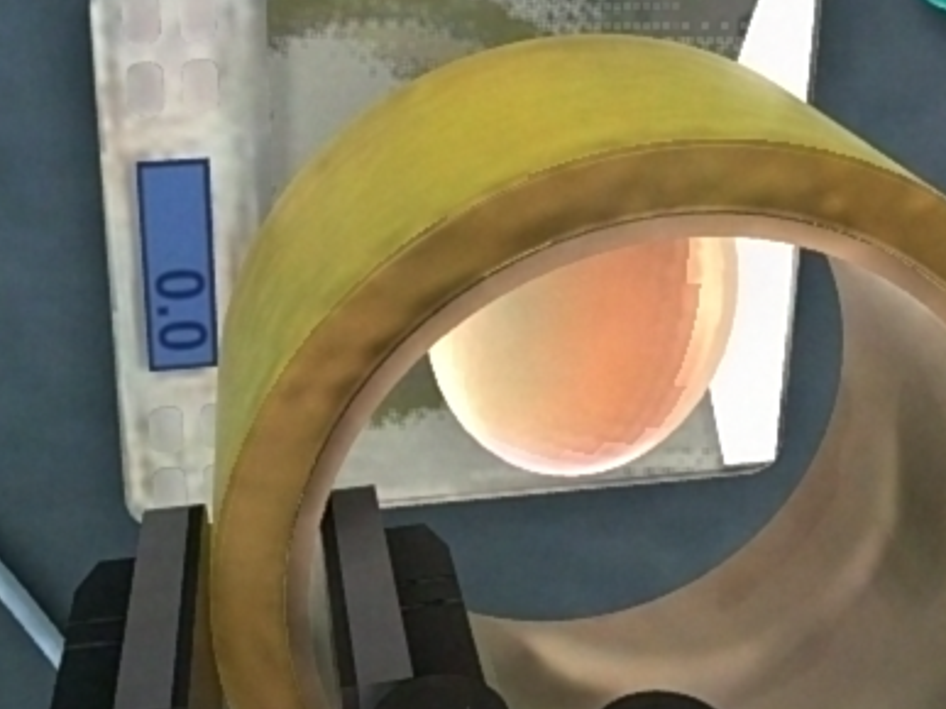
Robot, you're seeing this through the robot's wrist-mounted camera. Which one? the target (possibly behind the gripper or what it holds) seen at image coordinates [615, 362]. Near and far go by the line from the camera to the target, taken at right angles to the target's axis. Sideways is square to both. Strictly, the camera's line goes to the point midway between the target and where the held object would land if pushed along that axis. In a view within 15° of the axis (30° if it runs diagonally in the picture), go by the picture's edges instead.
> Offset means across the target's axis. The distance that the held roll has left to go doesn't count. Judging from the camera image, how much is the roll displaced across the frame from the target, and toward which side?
6 mm toward the left
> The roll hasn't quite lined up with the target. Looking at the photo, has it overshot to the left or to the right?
It has overshot to the left.
